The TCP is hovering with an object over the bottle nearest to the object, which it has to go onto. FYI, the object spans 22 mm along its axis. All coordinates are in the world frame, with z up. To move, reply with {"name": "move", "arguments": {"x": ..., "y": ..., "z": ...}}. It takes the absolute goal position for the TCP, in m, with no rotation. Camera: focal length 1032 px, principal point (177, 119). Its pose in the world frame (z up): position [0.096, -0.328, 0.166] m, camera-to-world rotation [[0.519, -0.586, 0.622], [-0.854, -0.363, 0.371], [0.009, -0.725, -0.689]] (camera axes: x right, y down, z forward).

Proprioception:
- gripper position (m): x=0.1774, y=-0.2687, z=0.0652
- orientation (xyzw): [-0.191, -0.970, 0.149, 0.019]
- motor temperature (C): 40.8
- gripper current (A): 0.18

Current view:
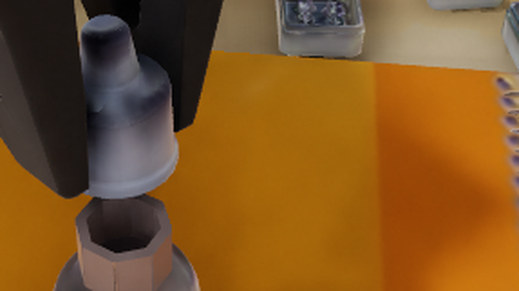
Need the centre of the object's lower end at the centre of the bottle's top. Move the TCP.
{"name": "move", "arguments": {"x": 0.1692, "y": -0.2752, "z": 0.0635}}
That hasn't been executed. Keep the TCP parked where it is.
{"name": "move", "arguments": {"x": 0.1774, "y": -0.2687, "z": 0.0652}}
